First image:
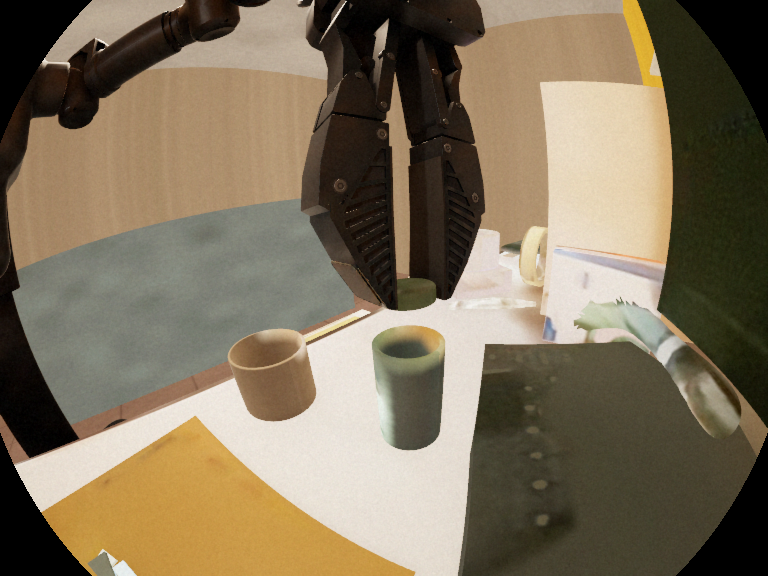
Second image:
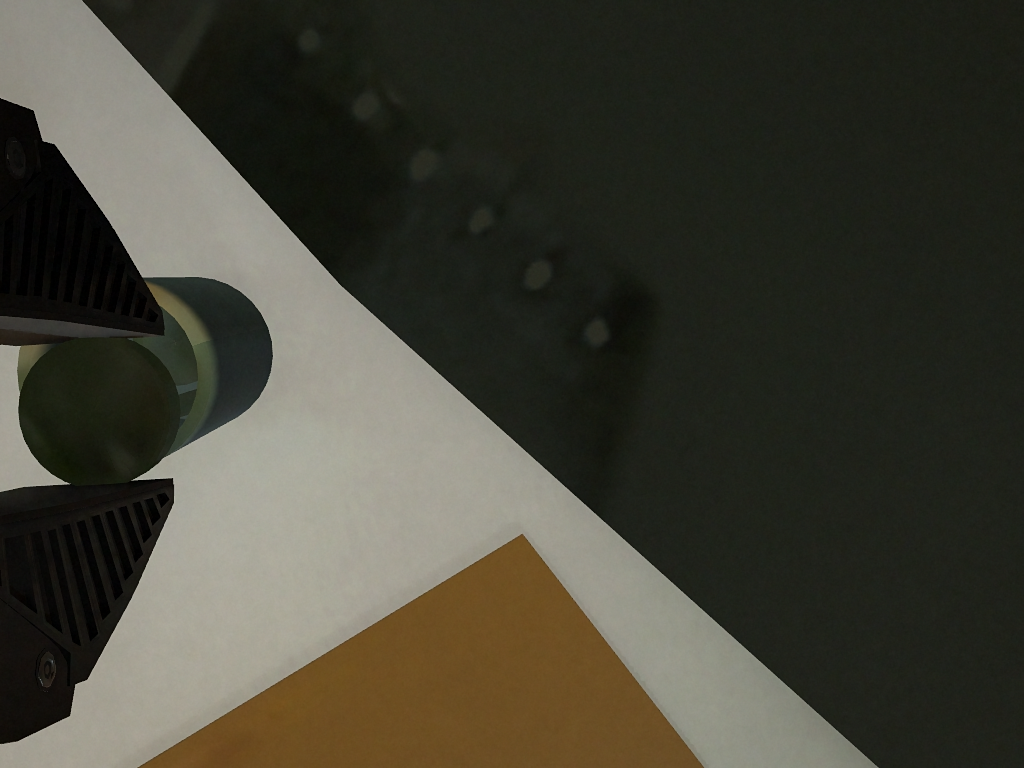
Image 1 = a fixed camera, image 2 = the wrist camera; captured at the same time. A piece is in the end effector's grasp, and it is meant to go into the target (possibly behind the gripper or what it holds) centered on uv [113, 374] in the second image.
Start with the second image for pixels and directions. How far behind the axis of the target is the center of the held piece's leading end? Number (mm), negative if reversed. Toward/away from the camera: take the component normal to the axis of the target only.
-5.7
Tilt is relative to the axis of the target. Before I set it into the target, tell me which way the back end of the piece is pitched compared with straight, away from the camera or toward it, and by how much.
Away from the camera by 2°
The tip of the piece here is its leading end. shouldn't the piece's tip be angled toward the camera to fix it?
no
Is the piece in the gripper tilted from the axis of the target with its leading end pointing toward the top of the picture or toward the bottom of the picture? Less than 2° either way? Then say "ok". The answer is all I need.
ok
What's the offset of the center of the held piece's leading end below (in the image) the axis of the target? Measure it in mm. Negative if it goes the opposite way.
5.7
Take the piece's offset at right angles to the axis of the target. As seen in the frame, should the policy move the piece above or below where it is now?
Above
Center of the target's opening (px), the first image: (408, 341)
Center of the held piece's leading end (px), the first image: (407, 300)
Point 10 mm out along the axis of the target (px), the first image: (407, 323)
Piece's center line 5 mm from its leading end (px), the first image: (407, 289)
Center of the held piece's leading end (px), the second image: (107, 408)
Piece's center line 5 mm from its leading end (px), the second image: (96, 412)
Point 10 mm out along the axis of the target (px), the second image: (96, 379)
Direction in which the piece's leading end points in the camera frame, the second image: [0.02, -0.11, 0.99]
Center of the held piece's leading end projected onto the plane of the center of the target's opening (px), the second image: (150, 393)
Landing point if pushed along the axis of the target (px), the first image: (409, 349)
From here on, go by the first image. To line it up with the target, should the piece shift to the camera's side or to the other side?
the other side
